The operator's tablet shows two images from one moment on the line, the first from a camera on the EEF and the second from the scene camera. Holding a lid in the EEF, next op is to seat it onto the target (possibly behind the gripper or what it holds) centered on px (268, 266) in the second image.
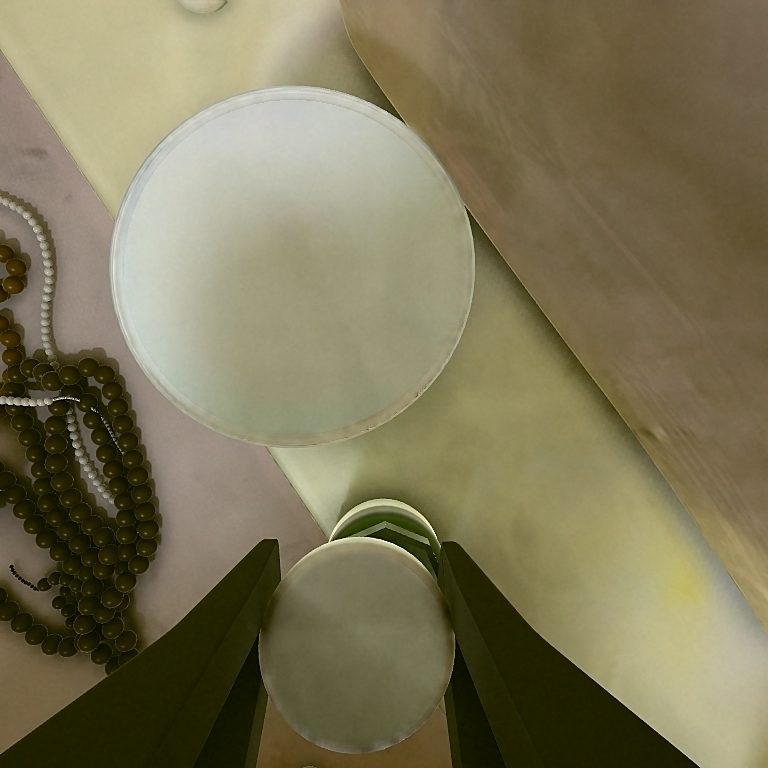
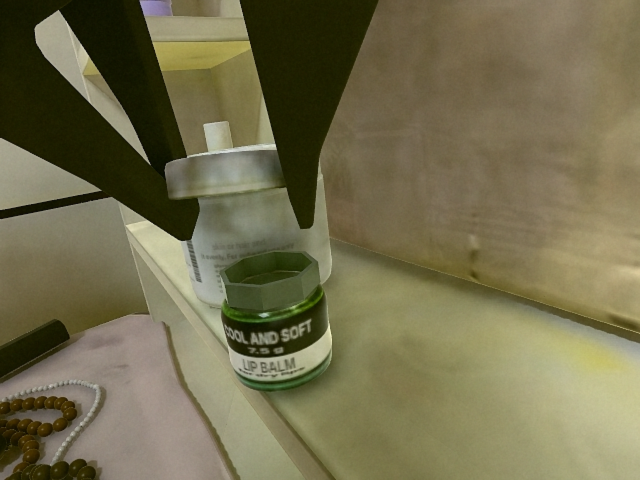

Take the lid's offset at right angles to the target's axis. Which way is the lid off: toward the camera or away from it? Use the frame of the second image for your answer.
Away from the camera, 2 mm.
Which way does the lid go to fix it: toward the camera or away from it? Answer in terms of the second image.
Toward the camera, 2 mm.
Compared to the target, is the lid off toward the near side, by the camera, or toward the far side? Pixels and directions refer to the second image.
Toward the far side, 2 mm.
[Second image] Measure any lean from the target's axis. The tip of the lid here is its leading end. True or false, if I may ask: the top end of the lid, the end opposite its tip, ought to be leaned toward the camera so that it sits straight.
True
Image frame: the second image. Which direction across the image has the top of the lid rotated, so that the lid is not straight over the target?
Right
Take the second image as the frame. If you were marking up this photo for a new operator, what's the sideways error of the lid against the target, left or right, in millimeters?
Left, 5 mm
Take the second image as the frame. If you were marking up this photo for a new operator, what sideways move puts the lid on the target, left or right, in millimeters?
Right, 5 mm
